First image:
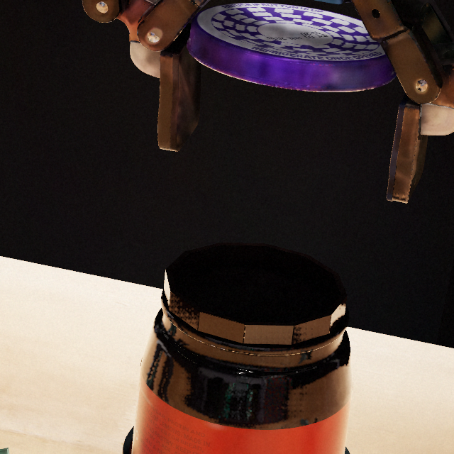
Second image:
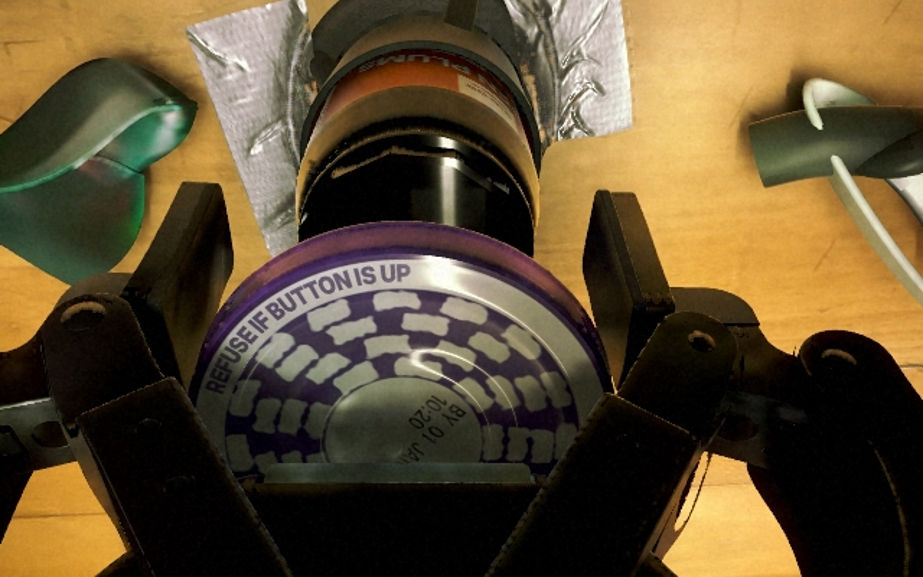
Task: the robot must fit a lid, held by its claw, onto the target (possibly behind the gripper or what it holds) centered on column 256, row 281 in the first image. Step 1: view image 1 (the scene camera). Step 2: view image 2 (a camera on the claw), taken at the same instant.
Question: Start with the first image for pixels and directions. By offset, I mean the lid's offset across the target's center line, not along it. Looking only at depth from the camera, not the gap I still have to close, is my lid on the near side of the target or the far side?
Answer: It's on the far side.
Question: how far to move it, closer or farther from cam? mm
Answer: closer, 11 mm
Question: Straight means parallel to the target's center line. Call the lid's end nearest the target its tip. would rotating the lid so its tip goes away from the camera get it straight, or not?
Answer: yes
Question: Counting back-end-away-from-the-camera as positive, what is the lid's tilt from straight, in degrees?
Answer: 4 degrees
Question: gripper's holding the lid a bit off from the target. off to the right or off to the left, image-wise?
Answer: to the right
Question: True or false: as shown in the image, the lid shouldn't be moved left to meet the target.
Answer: False
